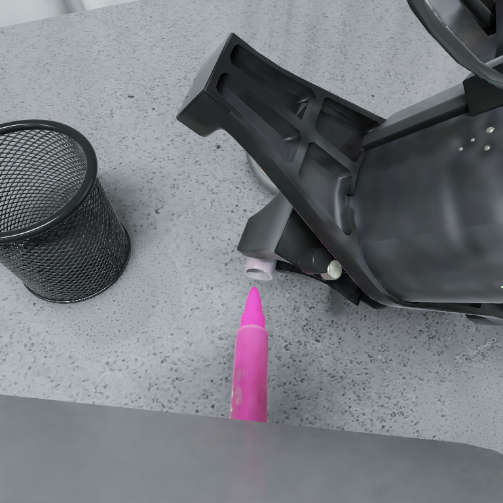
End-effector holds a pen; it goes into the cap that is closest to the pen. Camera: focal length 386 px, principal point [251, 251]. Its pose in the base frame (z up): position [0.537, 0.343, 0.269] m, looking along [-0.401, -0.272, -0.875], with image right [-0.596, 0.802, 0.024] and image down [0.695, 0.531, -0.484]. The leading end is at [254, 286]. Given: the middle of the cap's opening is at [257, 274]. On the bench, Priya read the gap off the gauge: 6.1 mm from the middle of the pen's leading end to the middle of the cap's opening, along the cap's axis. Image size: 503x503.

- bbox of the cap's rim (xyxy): [246, 268, 269, 279]
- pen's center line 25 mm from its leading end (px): [252, 332]
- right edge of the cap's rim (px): [270, 277]
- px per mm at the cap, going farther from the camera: 0.8
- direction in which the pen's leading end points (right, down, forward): [0.04, -0.78, 0.62]
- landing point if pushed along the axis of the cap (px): [257, 276]
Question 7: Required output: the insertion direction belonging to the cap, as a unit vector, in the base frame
[-0.92, -0.39, 0.04]
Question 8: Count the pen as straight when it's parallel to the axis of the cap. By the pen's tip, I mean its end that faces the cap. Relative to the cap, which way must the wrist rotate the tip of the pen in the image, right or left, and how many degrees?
Right, 10 degrees
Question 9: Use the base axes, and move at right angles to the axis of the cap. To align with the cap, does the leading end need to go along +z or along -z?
+z
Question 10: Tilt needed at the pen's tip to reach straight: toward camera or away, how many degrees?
Toward, 13°
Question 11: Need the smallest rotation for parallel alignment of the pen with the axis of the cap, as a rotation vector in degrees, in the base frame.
[-5, 11, -11]
